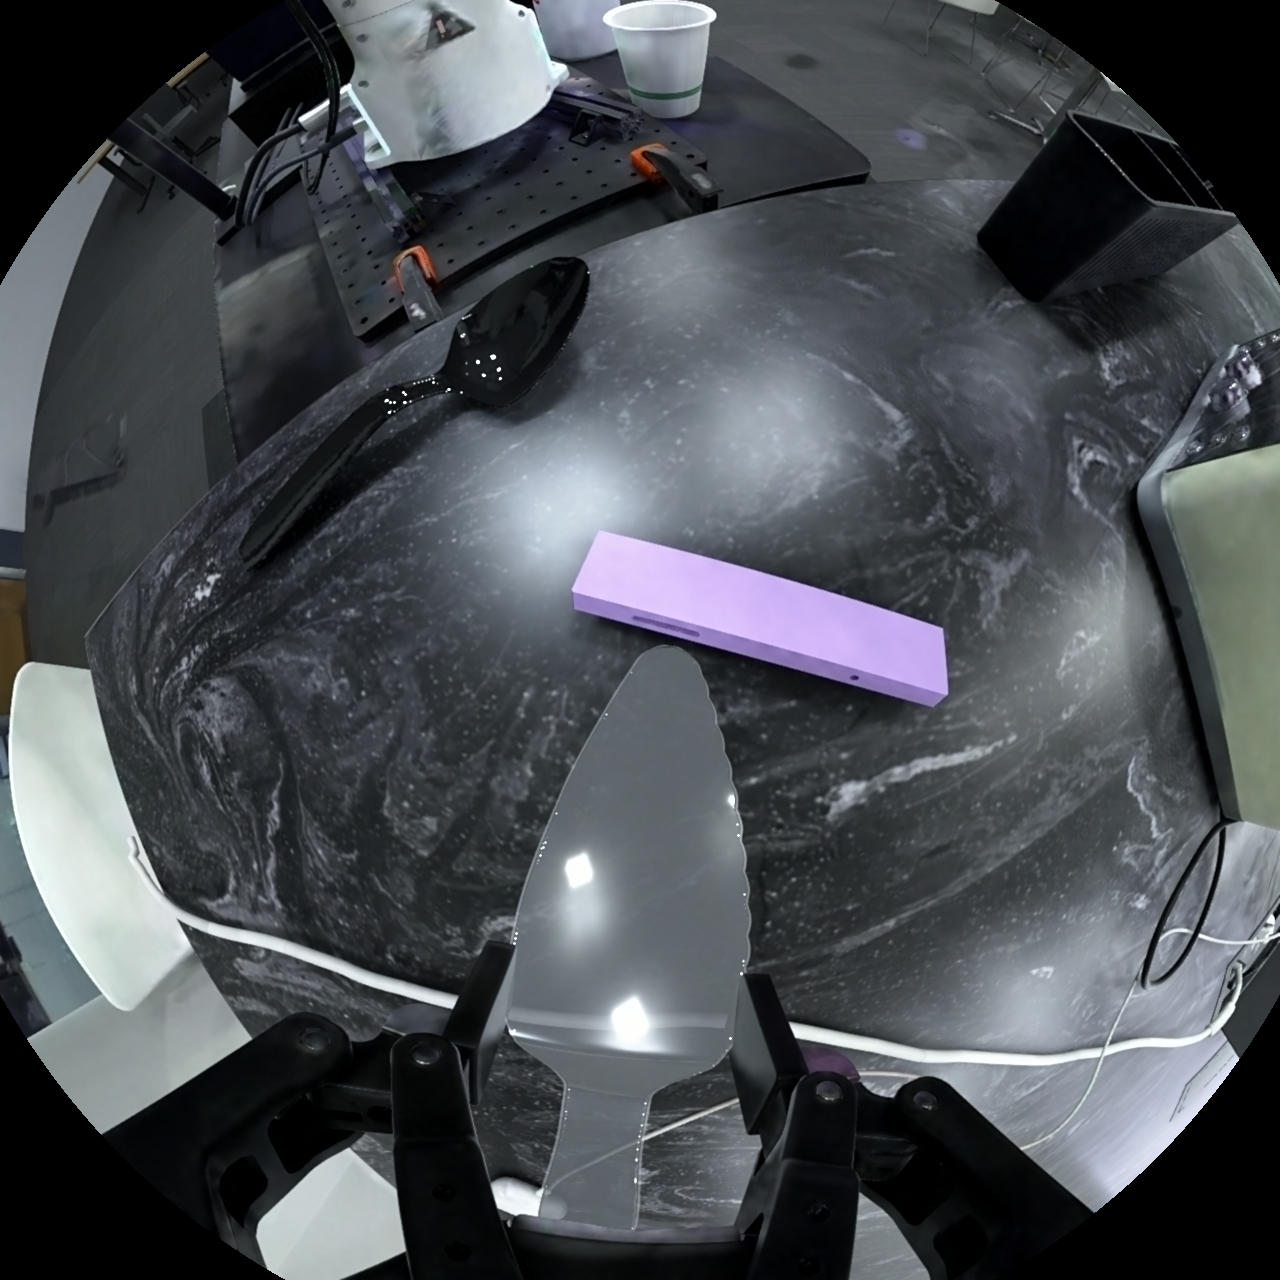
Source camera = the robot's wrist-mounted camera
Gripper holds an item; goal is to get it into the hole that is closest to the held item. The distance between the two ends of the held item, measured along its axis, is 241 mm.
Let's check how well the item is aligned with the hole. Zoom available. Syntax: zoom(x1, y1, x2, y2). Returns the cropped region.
zoom(550, 530, 850, 830)
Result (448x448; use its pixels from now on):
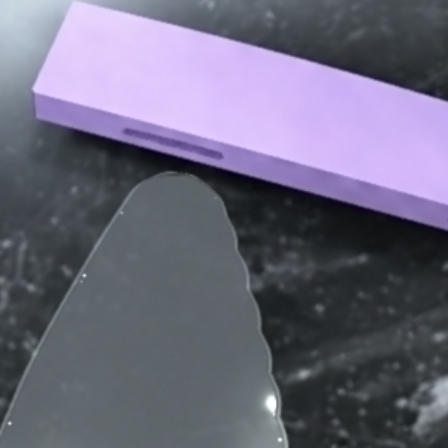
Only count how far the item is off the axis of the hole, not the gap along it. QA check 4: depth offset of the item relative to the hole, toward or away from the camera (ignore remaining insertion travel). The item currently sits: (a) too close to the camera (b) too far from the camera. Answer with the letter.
a
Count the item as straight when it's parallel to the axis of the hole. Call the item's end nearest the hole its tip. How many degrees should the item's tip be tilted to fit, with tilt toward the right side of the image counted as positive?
8°
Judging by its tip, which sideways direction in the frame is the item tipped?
Left
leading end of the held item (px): (181, 171)
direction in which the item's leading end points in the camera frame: [0.13, -0.83, 0.55]
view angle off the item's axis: 57°
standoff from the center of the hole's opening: 8.9 mm
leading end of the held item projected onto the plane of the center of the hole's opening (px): (190, 139)
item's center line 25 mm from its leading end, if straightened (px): (151, 273)
